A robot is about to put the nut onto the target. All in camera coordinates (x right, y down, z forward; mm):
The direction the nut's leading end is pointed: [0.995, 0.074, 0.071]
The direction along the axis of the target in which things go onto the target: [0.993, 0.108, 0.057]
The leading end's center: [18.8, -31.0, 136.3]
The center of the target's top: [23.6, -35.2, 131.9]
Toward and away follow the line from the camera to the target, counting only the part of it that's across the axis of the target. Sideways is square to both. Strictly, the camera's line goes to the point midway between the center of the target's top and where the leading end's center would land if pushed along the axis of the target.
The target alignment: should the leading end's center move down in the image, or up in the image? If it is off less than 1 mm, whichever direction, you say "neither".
up
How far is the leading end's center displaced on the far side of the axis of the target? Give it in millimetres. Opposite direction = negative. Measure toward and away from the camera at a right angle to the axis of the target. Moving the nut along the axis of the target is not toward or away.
3.3
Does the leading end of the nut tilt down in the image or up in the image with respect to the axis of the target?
up
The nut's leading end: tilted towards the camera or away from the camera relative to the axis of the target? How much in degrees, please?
away, 1°
